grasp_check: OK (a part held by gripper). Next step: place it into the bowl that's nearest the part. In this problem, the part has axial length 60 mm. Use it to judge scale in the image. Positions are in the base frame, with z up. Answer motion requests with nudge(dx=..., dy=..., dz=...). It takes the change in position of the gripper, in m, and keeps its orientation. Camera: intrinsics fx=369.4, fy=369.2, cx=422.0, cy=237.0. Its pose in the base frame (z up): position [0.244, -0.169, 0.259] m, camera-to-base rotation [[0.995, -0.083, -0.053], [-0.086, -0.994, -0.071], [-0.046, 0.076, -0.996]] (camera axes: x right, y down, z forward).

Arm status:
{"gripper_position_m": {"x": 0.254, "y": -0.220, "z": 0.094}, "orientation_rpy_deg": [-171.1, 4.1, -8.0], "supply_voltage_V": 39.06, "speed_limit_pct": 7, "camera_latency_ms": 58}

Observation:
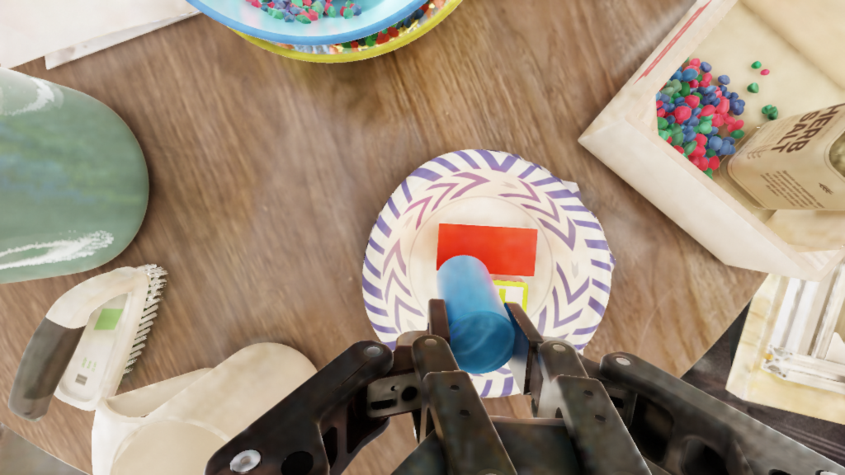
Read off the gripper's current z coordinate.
0.094 m

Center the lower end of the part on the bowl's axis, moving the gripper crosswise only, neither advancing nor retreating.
nudge(dx=0.013, dy=-0.004, dz=0.000)
